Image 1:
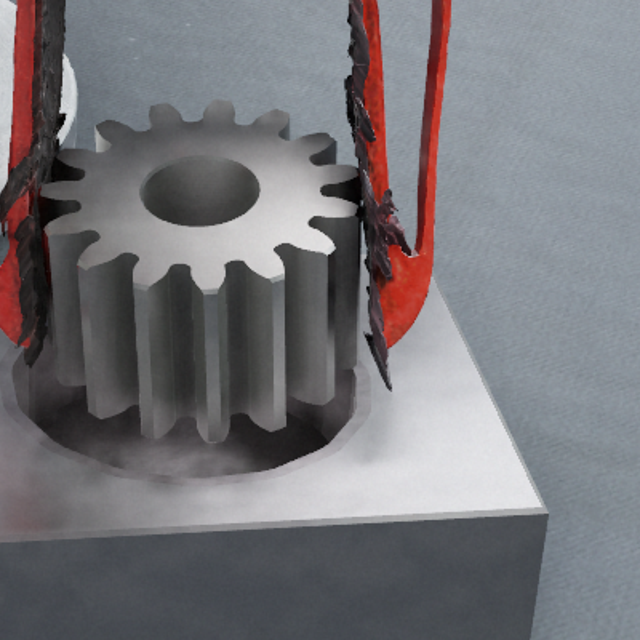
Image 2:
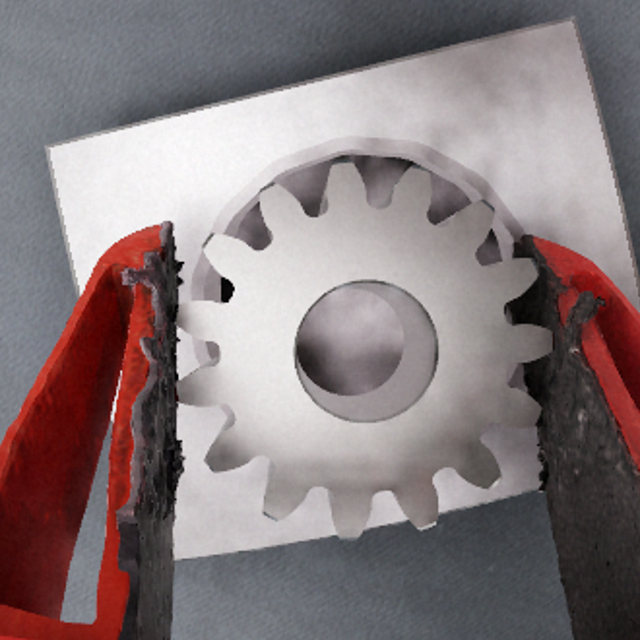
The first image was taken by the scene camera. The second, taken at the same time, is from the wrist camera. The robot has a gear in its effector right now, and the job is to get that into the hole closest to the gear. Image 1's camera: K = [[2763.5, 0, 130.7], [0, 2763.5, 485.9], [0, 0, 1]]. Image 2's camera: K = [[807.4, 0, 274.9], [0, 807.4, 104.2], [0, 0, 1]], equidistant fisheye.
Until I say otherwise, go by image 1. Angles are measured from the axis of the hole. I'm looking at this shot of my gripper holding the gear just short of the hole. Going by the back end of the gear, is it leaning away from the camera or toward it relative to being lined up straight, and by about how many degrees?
Toward the camera, 8°
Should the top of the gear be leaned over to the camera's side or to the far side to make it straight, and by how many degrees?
To the far side, 8 degrees.
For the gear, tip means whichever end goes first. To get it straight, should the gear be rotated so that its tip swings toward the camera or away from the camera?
Toward the camera
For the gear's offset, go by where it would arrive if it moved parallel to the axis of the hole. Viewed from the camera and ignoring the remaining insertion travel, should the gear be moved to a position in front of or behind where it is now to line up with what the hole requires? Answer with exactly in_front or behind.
in_front
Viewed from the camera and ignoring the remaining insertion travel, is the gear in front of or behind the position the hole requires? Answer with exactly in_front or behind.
behind
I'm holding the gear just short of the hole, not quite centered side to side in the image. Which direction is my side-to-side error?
Rightward.
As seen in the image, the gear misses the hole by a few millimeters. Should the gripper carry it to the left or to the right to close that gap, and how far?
To the left, 2 mm
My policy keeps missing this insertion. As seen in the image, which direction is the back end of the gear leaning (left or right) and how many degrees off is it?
Left, 4 degrees
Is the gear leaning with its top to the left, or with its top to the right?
Top to the left
